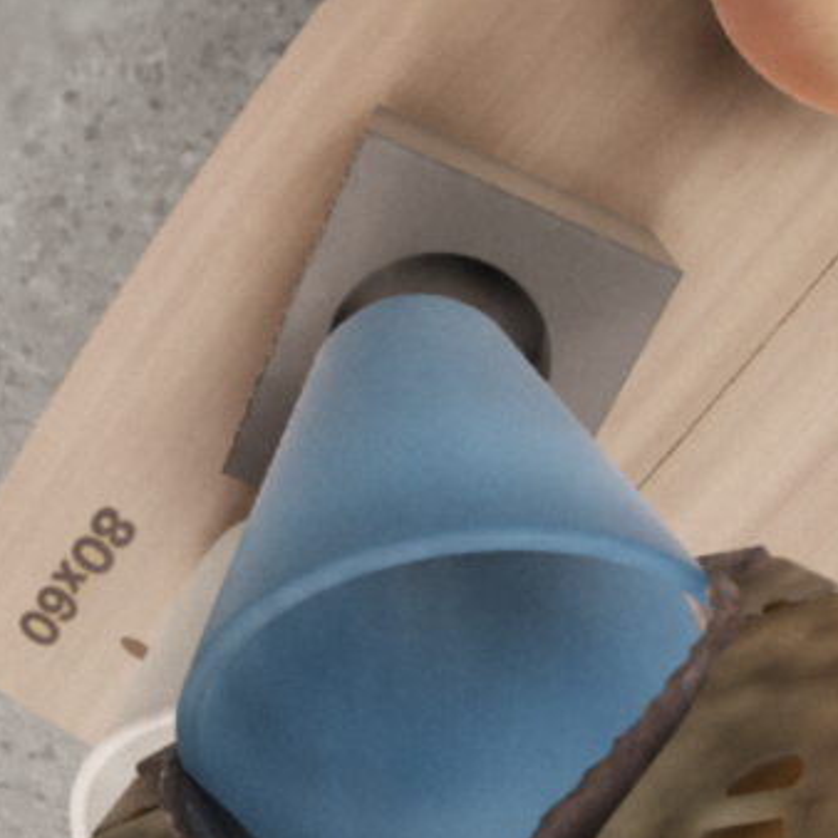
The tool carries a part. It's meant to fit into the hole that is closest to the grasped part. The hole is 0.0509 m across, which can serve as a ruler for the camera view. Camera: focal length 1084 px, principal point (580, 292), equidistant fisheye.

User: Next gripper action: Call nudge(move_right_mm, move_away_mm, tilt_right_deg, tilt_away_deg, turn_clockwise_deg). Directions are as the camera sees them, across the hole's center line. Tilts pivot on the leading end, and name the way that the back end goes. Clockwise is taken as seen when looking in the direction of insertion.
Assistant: nudge(5.1, 3.7, -6, -13, 0)
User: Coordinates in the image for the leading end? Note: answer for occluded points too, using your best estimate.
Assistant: (414, 377)
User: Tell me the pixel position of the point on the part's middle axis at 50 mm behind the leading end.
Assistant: (441, 545)
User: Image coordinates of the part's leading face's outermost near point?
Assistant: (417, 290)
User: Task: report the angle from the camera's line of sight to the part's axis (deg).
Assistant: 35°
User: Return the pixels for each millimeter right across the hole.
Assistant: 4.5
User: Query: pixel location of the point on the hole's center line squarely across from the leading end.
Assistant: (438, 394)
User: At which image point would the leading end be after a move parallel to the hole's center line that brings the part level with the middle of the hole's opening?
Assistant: (415, 346)
